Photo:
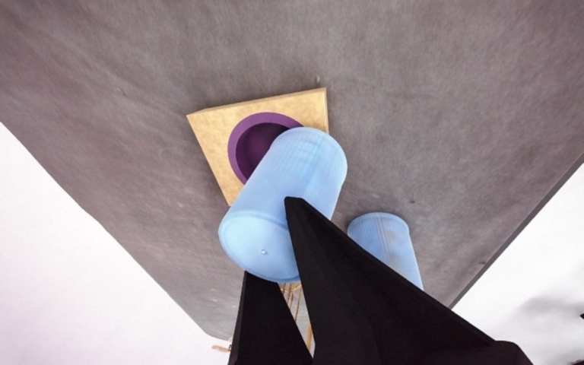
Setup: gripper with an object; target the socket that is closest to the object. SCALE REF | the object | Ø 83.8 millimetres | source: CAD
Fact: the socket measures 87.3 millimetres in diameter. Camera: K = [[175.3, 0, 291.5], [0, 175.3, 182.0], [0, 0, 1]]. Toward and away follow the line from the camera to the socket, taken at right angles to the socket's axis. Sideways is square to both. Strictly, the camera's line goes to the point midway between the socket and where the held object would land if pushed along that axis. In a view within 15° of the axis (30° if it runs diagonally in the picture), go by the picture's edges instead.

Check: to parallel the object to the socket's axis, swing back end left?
No
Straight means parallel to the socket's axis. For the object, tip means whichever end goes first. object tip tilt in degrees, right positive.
5
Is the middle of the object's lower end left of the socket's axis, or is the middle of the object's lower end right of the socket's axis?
Right
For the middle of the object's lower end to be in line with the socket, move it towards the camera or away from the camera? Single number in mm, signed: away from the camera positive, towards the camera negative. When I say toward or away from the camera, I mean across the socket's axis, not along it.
14
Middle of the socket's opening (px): (273, 163)
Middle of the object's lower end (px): (305, 167)
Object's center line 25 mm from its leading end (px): (299, 179)
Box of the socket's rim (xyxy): [235, 122, 312, 194]
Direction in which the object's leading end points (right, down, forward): [0.27, -0.51, 0.82]
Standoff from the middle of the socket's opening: 4 mm
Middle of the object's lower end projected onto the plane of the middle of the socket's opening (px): (305, 165)
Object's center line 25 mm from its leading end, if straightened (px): (301, 180)
